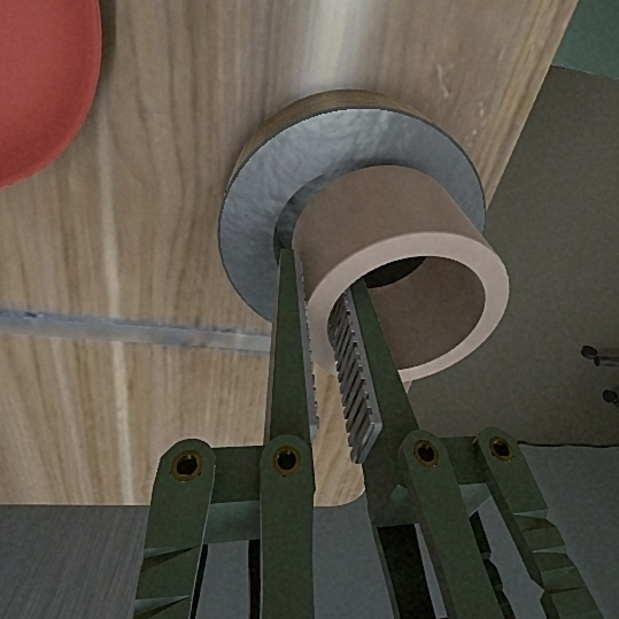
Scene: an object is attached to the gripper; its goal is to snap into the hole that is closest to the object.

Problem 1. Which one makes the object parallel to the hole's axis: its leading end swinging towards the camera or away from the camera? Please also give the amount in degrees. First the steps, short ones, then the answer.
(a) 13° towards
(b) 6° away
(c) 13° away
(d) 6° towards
If it were straight, the object would be seen about 33° from end-on
It's seen about 39° from end-on
Its rear end leans 39 - 33 = 6° away from the camera, so its leading end points towards the camera
Final answer: b
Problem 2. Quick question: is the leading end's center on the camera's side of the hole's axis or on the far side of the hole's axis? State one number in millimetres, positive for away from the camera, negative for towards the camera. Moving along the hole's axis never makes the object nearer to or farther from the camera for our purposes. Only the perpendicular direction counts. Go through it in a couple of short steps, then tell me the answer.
Leading end at x=375, y=241, hole at x=355, y=244
Gap along the axis ≈ 9.9 mm
Pushed straight in, it lands at x=371, y=231
Its miss has a component of 7.1 px towards the camera
Scale that way ≈ 1.71 px/mm
Offset = 7.1 / 1.71 = 4.2 mm
Final answer: -4.2
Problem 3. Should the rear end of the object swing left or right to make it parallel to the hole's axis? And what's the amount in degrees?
1° left
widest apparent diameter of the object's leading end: 169 px
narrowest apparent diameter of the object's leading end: 131 px
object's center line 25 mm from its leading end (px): x=389, y=275
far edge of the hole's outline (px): x=375, y=303
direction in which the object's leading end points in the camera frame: [-0.15, -0.57, 0.81]
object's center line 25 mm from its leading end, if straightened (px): x=386, y=271
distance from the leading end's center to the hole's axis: 10.5 mm
